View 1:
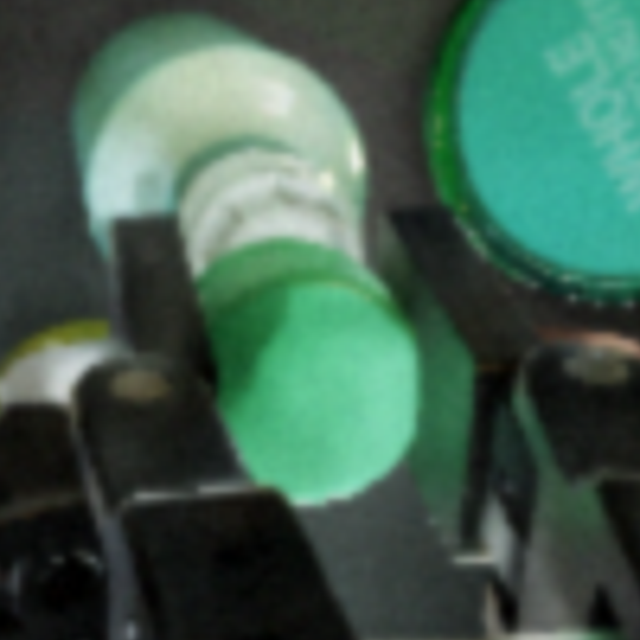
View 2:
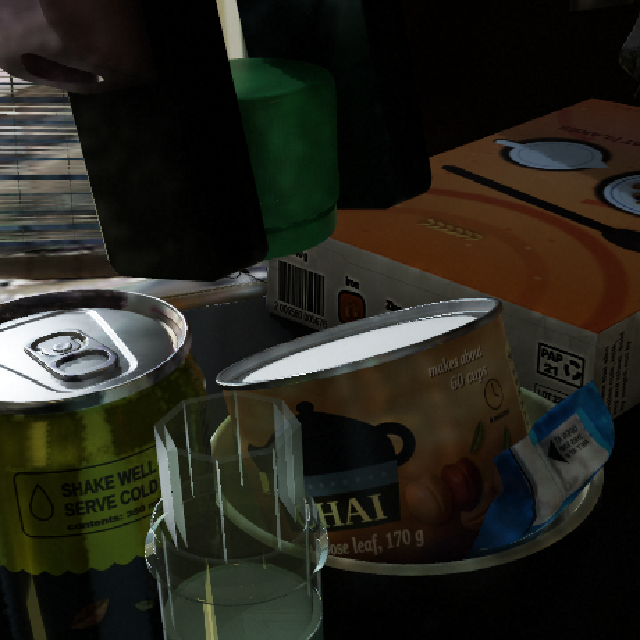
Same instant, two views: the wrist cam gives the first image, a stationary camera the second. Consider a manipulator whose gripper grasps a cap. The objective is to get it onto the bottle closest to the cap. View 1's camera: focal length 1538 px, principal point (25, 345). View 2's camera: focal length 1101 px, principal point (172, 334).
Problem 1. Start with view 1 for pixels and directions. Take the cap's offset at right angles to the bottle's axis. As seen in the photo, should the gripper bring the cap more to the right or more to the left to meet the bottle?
It should bring it more to the right.
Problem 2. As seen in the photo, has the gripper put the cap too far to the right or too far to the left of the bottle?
It has put it too far to the left.
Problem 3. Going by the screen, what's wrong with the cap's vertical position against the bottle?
It's low
